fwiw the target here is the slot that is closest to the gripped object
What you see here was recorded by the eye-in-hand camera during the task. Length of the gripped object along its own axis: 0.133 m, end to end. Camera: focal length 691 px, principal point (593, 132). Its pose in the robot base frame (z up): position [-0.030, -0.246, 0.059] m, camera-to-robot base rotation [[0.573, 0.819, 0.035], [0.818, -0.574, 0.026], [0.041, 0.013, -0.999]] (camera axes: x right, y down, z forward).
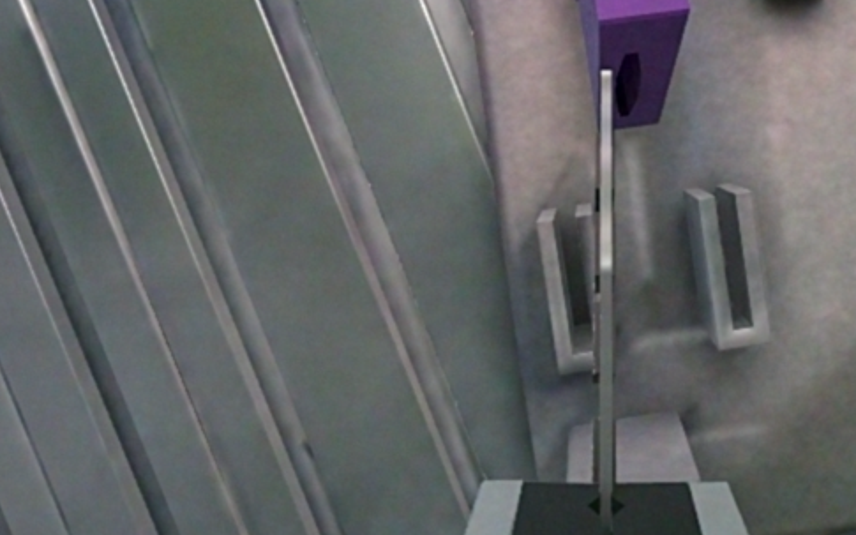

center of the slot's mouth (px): (627, 88)
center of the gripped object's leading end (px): (604, 118)
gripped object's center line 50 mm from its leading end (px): (604, 424)
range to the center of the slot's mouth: 13.0 cm
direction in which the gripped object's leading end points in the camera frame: [0.01, -0.89, 0.45]
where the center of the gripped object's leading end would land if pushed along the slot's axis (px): (599, 81)
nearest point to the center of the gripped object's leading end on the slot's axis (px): (633, 123)

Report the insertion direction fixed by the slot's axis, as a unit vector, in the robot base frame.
[-0.84, 0.44, -0.31]

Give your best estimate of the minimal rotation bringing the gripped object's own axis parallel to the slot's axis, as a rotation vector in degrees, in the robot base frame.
[2, 10, 8]

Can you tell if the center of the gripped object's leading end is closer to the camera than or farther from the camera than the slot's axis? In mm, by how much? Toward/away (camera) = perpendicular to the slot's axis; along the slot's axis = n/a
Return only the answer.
closer, 6.0 mm

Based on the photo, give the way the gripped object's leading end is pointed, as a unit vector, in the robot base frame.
[-0.71, 0.53, -0.46]

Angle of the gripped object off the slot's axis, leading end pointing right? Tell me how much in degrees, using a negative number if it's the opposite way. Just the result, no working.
8

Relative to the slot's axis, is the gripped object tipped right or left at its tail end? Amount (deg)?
left, 8 degrees

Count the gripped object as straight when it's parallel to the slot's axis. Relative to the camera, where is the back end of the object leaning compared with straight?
Toward the camera

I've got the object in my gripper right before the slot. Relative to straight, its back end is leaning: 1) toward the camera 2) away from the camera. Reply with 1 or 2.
1

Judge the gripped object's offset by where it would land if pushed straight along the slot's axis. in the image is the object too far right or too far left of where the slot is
too far left

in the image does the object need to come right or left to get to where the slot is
right
